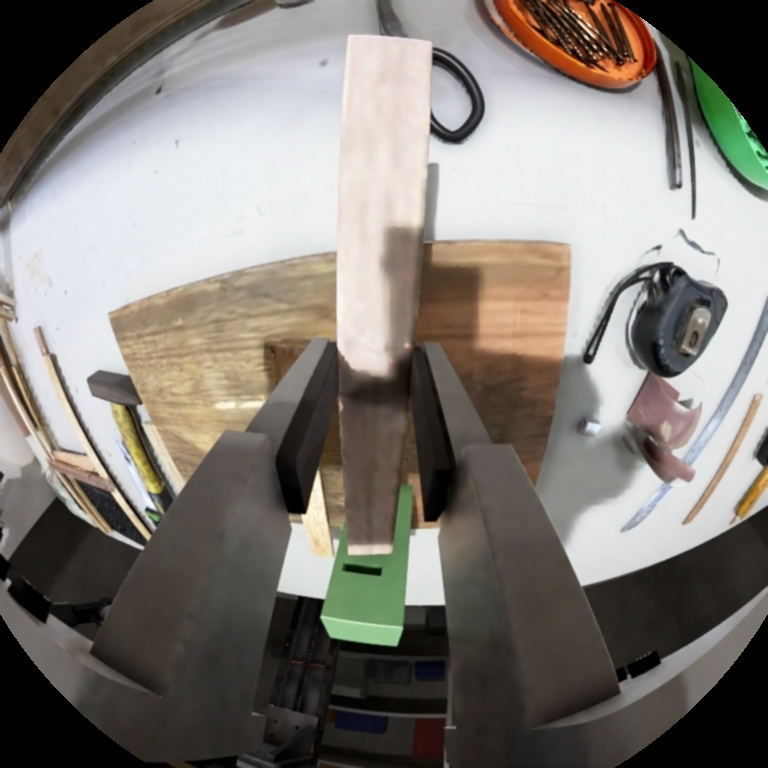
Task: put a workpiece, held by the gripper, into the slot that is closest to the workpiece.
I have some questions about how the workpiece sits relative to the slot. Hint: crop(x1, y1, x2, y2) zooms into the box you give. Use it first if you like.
crop(300, 460, 460, 620)
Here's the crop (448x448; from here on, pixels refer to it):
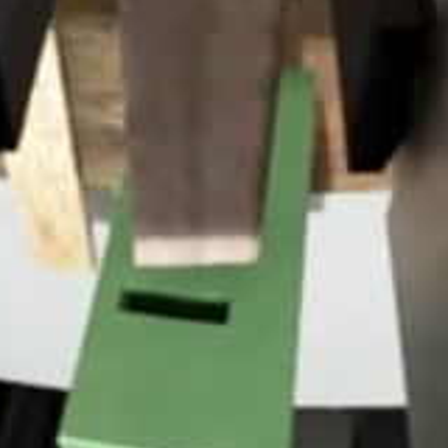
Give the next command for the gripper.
Twist the workpiece 11° clockwise, as seen from its rear end. Move the workpiece 4.0 mm to the left and 2.2 mm further from the camera. Then guide it straight in.
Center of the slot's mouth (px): (174, 304)
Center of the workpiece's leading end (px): (196, 250)
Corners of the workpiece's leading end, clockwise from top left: (135, 238), (254, 234), (258, 262), (135, 266)
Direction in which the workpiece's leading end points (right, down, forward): [-0.04, 0.88, 0.48]
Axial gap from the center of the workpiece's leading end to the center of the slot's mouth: 24.4 mm
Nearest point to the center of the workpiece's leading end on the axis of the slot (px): (171, 240)
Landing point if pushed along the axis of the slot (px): (196, 314)
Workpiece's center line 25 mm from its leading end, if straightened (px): (196, 163)
